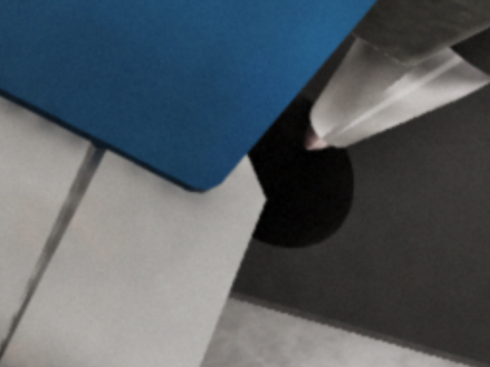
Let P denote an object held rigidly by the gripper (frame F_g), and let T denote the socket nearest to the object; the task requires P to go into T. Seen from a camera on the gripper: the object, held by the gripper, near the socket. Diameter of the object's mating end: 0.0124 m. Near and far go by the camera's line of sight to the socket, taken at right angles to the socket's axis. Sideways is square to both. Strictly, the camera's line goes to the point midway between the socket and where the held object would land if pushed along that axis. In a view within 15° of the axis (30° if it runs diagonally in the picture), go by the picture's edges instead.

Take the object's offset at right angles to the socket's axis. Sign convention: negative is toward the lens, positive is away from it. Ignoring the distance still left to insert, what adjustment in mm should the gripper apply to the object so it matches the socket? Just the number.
3
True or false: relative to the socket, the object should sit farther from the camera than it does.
True
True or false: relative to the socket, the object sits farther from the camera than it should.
False
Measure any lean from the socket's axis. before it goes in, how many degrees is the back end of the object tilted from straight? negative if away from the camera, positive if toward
-3°
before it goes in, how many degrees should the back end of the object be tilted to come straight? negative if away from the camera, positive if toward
+3°
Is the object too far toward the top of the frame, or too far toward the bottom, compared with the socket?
Too far toward the bottom
